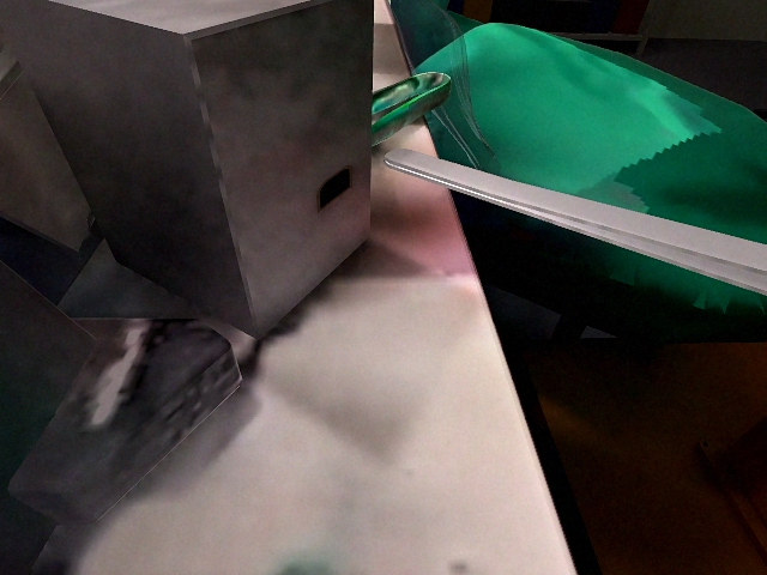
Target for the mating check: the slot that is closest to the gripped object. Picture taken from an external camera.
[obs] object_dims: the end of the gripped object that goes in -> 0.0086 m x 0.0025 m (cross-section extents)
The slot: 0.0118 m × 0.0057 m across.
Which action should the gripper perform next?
Turn the gripped object 6° counterclockwise, as seen from its back end. Move the gripped object 10.3 mm down in the image and 3.2 mm away from the camera. Then slide it straight in.

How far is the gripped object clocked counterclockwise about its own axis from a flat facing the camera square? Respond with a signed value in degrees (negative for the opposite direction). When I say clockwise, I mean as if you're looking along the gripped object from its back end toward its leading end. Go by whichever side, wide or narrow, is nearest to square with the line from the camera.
23

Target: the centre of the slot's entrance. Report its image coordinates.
[335, 186]

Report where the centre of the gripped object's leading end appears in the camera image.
[391, 155]

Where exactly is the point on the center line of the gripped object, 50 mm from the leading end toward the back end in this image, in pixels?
[645, 228]

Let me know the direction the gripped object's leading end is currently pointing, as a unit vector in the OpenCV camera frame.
[-0.85, -0.36, 0.38]

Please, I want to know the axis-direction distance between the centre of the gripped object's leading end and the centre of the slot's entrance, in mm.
12.8 mm

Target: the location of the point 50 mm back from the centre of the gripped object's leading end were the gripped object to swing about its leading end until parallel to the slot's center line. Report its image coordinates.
[642, 234]

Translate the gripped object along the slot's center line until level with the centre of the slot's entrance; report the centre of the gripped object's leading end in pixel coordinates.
[341, 139]

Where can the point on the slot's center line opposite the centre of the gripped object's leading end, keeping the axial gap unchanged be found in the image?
[382, 203]
